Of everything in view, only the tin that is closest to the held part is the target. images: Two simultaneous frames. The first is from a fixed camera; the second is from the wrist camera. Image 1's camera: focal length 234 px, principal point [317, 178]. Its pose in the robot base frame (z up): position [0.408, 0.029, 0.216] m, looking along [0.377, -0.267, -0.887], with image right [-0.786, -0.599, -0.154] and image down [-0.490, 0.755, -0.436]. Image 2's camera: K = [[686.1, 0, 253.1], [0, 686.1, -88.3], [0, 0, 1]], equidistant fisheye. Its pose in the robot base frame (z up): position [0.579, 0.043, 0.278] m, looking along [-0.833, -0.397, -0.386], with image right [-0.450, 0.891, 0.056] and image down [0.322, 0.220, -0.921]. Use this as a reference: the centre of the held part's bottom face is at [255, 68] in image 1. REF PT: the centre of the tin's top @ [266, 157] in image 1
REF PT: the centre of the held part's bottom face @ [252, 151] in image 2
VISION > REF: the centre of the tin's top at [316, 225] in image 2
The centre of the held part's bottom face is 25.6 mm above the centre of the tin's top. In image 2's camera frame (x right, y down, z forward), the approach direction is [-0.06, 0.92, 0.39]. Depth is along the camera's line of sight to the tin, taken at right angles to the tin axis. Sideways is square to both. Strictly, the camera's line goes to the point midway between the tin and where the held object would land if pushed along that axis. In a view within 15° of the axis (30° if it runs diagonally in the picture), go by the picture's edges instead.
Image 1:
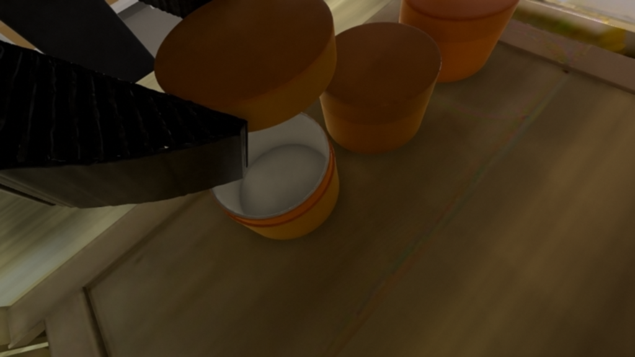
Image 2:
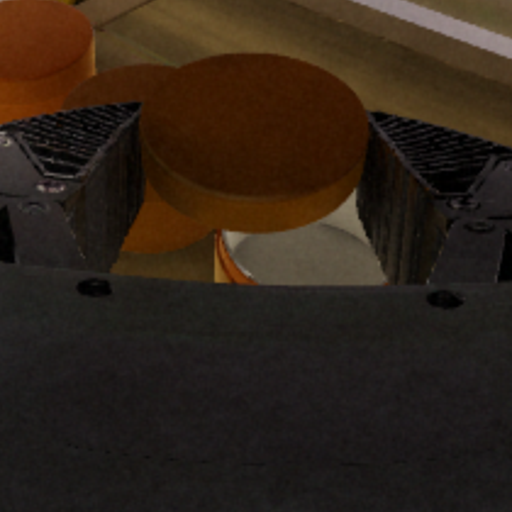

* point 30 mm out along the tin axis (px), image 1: [228, 100]
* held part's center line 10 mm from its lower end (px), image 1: [242, 38]
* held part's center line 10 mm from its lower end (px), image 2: [254, 118]
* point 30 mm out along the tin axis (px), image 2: [331, 141]
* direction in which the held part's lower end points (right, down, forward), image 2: [-0.04, 0.92, 0.39]
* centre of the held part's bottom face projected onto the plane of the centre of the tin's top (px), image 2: [247, 222]
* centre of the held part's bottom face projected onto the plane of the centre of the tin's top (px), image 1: [279, 120]
